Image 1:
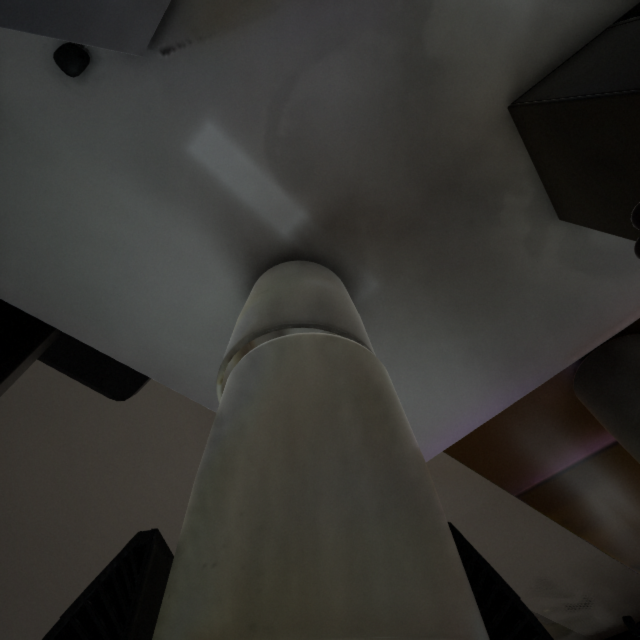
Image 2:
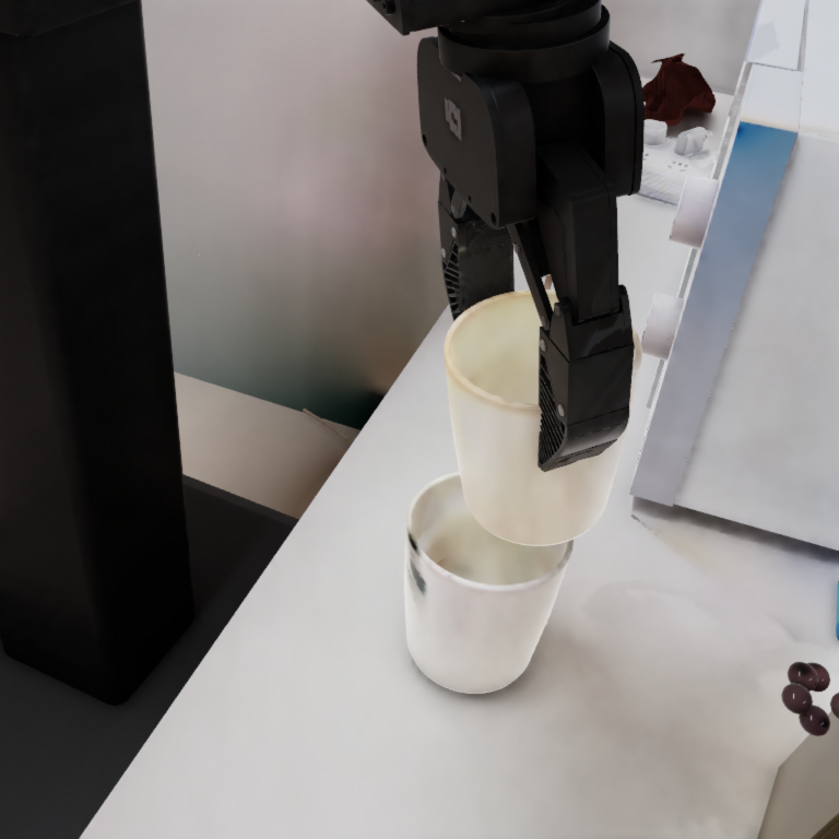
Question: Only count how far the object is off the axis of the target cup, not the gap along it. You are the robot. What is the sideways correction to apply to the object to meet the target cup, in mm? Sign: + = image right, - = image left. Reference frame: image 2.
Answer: -18 mm

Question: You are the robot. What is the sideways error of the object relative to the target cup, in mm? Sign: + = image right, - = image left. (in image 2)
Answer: +18 mm

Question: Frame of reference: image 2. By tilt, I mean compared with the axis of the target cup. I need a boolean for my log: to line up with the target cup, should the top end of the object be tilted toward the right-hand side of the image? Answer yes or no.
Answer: yes

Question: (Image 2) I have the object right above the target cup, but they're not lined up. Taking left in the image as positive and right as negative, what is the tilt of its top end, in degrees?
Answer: 6.6°

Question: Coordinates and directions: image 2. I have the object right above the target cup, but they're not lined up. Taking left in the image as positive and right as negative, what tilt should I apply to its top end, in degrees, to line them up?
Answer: -6.6°

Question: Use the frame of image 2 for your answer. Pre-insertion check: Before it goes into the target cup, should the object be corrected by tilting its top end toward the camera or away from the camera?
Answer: Its top end should be tilted 4.7° away from the camera.

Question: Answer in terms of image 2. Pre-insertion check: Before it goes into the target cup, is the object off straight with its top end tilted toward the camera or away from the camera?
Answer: Its top end is tilted 4.7° toward the camera.

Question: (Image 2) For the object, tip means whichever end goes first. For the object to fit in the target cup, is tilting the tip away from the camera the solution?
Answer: No

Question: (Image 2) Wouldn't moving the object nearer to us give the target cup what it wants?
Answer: Yes

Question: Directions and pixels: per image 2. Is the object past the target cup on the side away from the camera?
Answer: Yes

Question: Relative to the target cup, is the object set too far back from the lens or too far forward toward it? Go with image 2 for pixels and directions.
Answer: Too far back from the lens, 7 mm.
